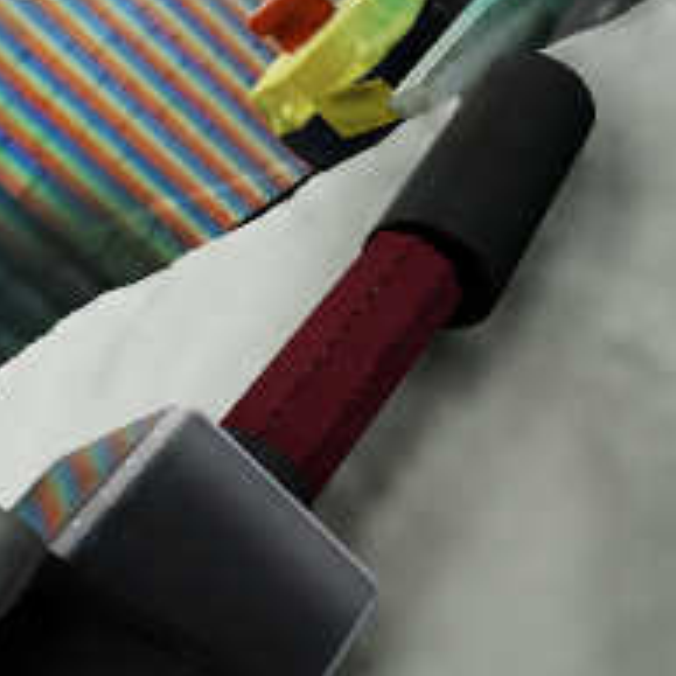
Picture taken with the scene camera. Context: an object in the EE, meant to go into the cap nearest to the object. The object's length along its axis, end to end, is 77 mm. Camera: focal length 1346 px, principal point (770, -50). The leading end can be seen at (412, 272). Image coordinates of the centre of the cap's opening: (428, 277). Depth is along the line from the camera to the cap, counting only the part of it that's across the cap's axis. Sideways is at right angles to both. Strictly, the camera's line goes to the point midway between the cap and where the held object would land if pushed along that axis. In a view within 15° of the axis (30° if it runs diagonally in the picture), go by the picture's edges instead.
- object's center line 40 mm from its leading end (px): (173, 580)
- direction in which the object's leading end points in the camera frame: [0.33, -0.50, 0.80]
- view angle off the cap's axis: 52°
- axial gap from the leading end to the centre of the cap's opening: 2 mm
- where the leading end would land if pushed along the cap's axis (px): (418, 263)
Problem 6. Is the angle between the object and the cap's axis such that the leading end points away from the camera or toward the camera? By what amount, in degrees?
toward, 4°
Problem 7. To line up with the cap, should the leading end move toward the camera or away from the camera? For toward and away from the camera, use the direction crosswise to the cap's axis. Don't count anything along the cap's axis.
away
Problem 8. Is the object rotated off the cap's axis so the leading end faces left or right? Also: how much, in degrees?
right, 5°
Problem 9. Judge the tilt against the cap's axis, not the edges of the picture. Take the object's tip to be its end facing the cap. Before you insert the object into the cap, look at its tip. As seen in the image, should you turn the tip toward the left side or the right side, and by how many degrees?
The left side, 5 degrees
